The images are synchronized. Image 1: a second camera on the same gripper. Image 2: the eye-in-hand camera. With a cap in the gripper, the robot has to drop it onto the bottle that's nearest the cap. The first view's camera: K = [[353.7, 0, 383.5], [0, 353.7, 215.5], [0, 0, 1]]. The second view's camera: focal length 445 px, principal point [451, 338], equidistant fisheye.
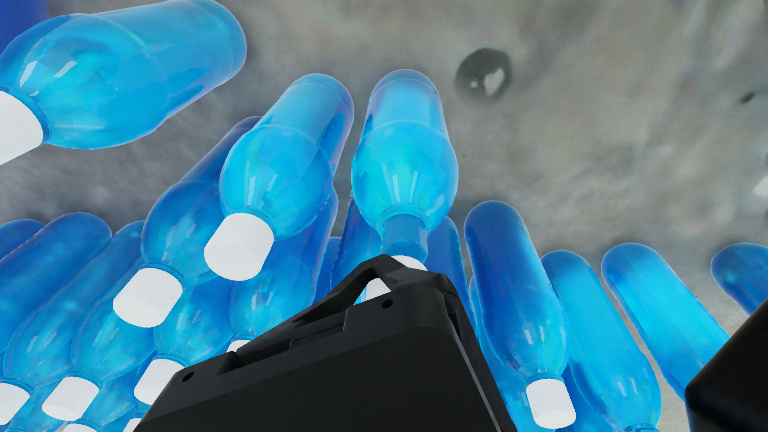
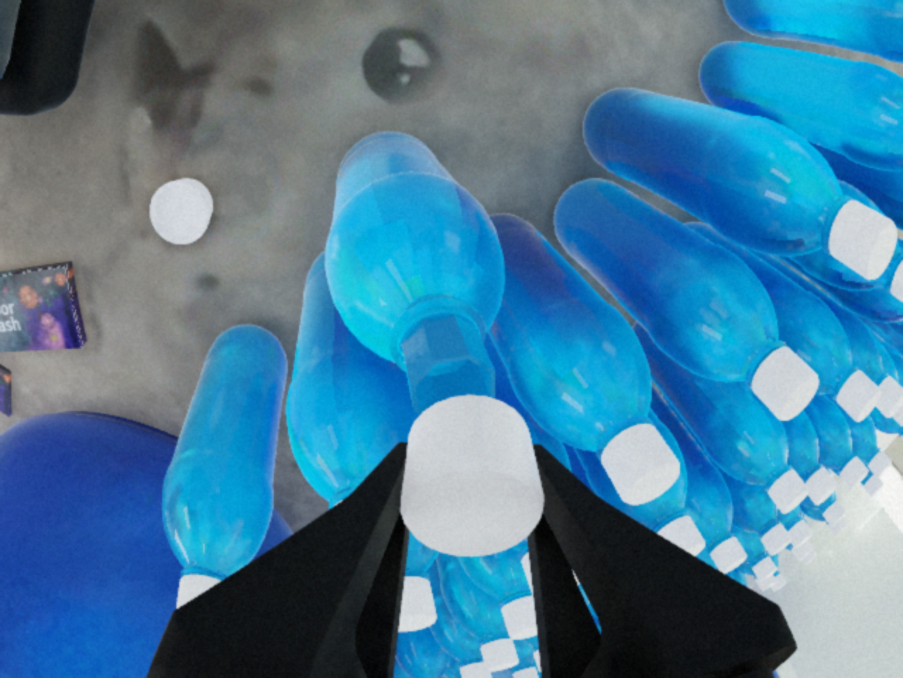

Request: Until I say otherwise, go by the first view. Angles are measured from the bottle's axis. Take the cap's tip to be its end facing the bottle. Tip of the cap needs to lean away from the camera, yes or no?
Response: No

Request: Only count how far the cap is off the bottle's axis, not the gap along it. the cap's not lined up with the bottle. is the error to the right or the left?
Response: to the left

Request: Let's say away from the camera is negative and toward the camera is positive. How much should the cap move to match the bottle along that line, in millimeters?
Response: +1.0 mm

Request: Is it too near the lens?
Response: No

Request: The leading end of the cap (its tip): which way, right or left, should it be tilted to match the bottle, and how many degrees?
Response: Right, 3°

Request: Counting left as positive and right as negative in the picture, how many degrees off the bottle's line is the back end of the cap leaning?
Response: -3°
